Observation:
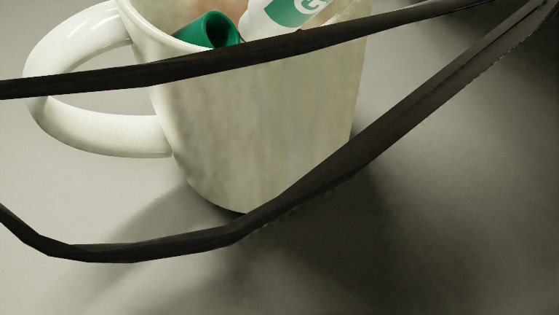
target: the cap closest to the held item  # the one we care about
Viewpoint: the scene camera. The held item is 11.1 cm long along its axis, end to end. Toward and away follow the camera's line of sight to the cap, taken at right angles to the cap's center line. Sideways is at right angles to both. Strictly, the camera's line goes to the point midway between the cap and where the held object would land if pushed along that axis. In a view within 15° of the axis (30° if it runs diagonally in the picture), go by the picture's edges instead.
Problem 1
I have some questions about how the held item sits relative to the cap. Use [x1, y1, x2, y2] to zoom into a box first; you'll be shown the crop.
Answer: [160, 0, 350, 190]
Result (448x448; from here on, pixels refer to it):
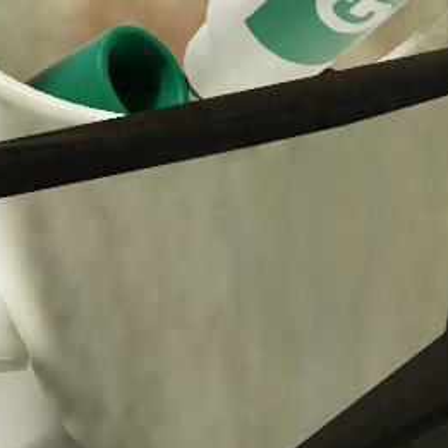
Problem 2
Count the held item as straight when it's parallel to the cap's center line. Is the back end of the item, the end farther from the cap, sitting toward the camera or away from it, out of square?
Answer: Toward the camera
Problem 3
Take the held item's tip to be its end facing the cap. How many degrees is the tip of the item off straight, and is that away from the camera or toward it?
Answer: 17°, away from the camera
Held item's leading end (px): (199, 88)
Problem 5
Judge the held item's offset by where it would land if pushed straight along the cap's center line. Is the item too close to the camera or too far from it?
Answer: Too far
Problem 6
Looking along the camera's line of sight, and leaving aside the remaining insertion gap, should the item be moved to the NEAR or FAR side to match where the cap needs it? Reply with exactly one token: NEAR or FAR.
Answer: NEAR
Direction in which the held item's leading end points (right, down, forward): [-0.42, 0.31, 0.85]
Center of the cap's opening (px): (145, 80)
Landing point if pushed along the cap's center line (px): (182, 99)
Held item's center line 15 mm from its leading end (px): (246, 47)
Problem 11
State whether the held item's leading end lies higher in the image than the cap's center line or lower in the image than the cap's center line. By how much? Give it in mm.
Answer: 4.7 mm lower
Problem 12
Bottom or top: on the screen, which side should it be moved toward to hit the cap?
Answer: top
